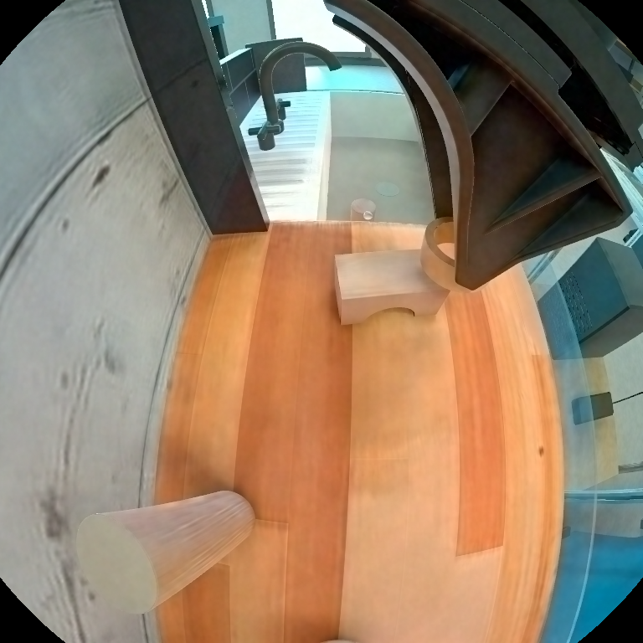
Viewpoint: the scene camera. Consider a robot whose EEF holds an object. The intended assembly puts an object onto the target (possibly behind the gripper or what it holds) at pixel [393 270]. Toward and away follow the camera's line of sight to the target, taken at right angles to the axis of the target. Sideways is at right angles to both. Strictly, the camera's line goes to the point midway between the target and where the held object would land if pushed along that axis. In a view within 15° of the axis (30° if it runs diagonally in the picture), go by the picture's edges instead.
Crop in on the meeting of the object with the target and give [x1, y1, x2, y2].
[243, 80, 643, 480]
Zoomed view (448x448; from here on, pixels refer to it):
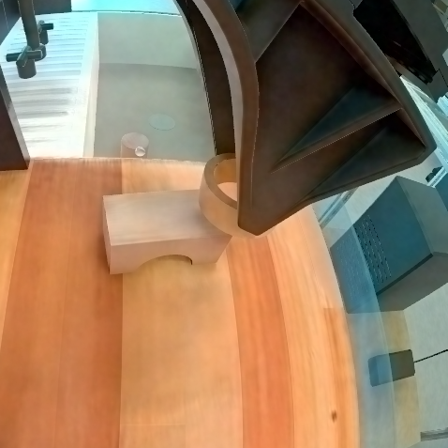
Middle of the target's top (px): (168, 213)
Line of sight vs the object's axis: 48.0°
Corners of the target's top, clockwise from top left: (101, 195), (216, 187), (234, 234), (109, 246)
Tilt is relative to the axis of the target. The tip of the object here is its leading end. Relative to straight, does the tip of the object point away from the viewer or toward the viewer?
toward
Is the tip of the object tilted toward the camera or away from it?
toward
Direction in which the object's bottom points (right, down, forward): [0.10, 0.53, 0.84]
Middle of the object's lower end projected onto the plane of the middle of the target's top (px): (231, 219)
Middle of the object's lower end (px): (239, 204)
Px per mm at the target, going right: 2.1
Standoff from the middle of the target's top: 1.17 cm
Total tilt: 6.4°
